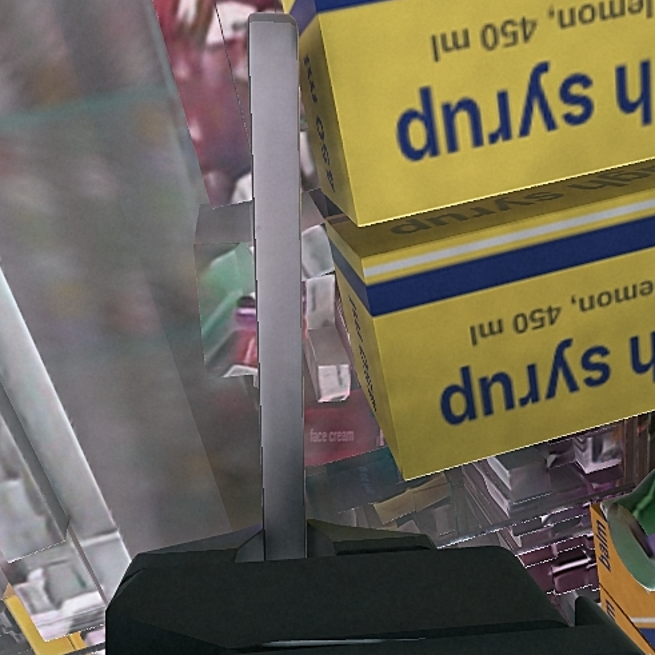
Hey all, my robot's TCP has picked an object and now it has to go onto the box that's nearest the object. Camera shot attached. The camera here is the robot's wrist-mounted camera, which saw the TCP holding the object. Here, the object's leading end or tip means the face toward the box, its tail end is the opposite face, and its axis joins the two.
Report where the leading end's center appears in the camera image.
(300,332)
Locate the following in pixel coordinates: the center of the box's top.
(358,333)
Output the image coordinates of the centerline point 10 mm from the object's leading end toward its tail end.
(267,333)
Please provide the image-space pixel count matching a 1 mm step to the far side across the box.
0.3
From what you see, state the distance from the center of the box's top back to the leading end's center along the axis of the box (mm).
19 mm
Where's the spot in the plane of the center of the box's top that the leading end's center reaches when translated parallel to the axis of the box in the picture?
(359,317)
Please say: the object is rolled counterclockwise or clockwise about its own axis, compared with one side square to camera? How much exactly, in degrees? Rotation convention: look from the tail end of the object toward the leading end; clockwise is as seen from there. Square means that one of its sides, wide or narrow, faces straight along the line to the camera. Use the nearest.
Clockwise, 17.9°
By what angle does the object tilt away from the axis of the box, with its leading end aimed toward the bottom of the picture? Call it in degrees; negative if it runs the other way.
+12.3
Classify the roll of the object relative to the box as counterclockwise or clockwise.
Counterclockwise
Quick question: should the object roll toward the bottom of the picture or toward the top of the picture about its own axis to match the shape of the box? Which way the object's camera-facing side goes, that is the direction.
Down
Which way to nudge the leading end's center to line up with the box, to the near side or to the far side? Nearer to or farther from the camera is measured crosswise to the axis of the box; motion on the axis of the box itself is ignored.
Far side
